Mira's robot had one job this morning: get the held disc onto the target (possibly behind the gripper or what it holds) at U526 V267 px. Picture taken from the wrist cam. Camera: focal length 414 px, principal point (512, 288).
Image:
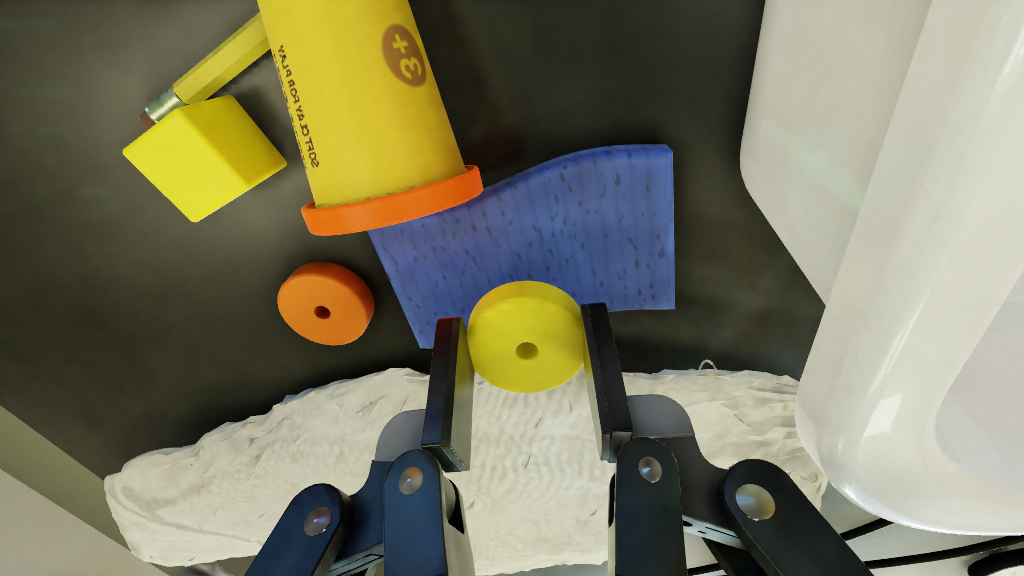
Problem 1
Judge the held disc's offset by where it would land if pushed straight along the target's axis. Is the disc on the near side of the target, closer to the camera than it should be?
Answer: No
